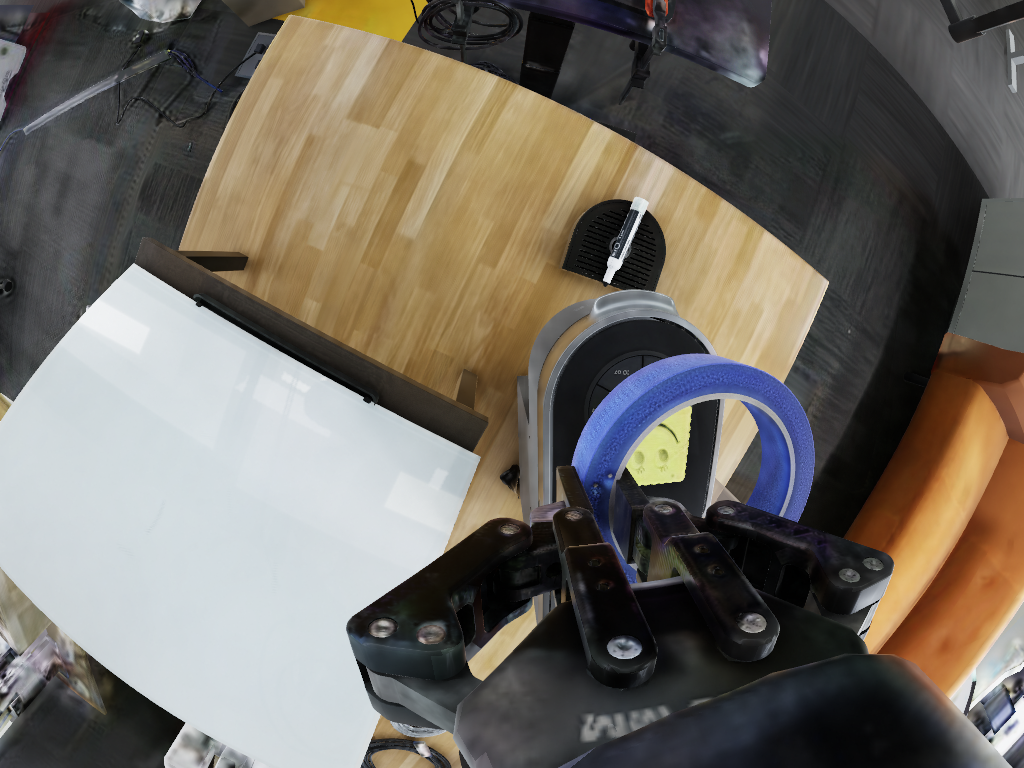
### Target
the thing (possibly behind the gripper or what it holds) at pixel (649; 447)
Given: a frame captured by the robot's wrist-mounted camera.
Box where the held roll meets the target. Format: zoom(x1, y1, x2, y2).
zoom(460, 240, 860, 640)
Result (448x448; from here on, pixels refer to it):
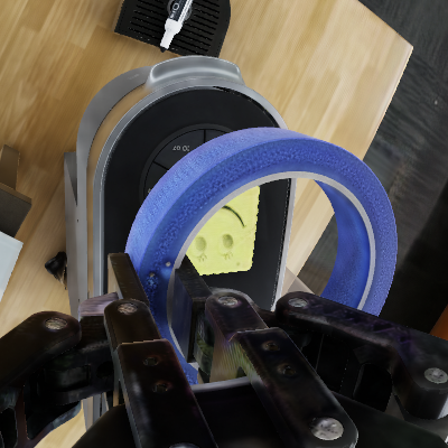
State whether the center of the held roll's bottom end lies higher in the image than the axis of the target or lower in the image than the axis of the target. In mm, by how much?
Higher, 16.3 mm
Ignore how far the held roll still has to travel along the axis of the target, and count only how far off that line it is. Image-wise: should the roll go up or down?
Down
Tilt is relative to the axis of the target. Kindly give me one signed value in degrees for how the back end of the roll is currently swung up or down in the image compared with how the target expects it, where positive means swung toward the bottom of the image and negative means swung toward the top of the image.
-2.8°
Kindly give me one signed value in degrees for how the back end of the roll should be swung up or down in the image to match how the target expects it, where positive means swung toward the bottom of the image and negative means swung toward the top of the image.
+2.8°
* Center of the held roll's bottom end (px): [253, 261]
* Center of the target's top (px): [212, 232]
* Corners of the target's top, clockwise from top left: [167, 189], [261, 183], [252, 271], [163, 279]
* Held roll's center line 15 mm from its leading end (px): [269, 277]
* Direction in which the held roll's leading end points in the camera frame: [-0.02, -0.20, 0.98]
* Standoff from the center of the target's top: 68.5 mm
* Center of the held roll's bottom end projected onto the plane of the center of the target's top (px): [200, 203]
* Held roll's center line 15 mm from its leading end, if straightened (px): [269, 278]
